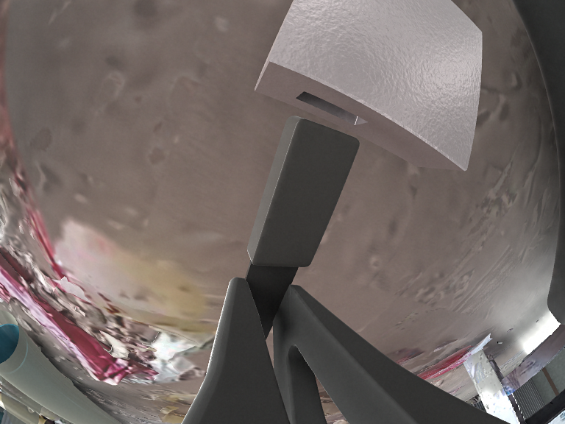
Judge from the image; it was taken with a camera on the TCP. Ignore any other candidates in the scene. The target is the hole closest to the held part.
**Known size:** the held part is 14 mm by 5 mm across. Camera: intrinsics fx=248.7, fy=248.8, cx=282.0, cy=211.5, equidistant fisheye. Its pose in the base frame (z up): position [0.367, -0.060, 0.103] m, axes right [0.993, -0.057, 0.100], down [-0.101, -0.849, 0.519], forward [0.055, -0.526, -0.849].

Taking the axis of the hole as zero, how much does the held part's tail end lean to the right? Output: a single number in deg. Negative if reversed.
-1

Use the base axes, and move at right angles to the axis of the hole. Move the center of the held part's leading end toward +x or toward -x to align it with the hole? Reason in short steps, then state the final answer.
Move to the right ≈ -0.1 mm, along [0.90, -0.30, 0.31]
Move further from the camera ≈ 5.4 mm, along [0.16, -0.45, -0.88]
x: -0.1 × 0.9 + 5.4 × 0.16 = 0.8 mm
Answer: +x

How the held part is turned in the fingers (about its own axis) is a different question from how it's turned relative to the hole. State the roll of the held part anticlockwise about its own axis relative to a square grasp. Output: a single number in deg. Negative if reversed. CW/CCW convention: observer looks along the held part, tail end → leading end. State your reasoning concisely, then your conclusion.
Across its leading end, its midline runs from [293, 114] to [355, 137]
Square in the fingers, that would run from [291, 114] to [358, 138]
So it's rolled about 10° clockwise
Answer: -10

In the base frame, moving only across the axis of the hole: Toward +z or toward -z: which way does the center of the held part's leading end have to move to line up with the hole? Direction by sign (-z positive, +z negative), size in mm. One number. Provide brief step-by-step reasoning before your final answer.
Move to the right ≈ -0.1 mm, along [0.90, -0.30, 0.31]
Move further from the camera ≈ 5.4 mm, along [0.16, -0.45, -0.88]
z: -0.1 × 0.31 + 5.4 × -0.88 = -4.8 mm
Answer: 4.8

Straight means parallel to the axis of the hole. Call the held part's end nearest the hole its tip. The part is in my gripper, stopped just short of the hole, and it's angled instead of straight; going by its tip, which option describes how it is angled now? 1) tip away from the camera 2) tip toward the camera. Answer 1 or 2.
2

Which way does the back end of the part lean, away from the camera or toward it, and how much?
Away from the camera, 15 degrees.

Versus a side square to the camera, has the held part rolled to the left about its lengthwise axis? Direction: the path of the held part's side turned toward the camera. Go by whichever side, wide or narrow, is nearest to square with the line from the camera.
no

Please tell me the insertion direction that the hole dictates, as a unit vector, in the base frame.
[0.41, 0.84, -0.36]

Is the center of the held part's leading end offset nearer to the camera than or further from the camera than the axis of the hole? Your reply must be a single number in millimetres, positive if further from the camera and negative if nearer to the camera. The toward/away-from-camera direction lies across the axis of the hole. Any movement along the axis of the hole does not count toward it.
-5.4

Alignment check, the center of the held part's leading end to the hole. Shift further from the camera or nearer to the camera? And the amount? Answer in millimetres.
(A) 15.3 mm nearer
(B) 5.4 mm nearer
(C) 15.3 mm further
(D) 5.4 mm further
D

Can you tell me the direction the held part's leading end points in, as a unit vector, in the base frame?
[0.37, 0.92, -0.12]

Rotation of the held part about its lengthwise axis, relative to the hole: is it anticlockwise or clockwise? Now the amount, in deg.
clockwise, 11°

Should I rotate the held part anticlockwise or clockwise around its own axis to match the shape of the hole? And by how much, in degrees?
anticlockwise, 11°

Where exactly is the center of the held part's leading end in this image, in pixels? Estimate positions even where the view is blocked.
[326, 126]

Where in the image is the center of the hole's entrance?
[332, 109]

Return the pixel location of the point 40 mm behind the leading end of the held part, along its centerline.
[265, 293]

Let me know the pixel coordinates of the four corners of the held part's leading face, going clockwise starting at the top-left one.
[288, 113], [299, 116], [348, 134], [362, 140]

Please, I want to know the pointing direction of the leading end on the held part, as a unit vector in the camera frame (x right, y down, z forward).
[0.30, -0.88, -0.36]

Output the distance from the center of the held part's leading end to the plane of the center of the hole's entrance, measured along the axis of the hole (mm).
5.5 mm

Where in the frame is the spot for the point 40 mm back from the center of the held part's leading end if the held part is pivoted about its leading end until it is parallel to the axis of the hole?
[259, 318]

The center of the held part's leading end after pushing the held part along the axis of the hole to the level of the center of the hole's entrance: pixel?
[335, 100]

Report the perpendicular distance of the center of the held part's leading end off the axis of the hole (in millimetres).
5.4 mm
